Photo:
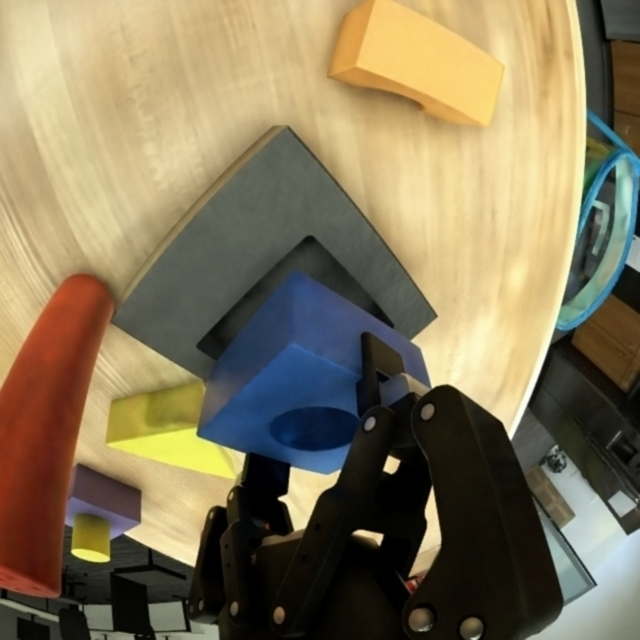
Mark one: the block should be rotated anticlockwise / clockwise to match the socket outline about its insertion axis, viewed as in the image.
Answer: clockwise
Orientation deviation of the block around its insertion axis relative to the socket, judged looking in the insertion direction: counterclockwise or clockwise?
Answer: counterclockwise
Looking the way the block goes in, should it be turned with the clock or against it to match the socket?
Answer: With it
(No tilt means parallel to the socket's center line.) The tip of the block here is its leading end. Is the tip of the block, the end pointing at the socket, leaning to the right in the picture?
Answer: Yes
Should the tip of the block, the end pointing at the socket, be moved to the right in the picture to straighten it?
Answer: No
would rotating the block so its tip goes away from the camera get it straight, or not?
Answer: yes
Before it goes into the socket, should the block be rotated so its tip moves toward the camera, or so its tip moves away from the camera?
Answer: It should be rotated so its tip moves away from the camera.
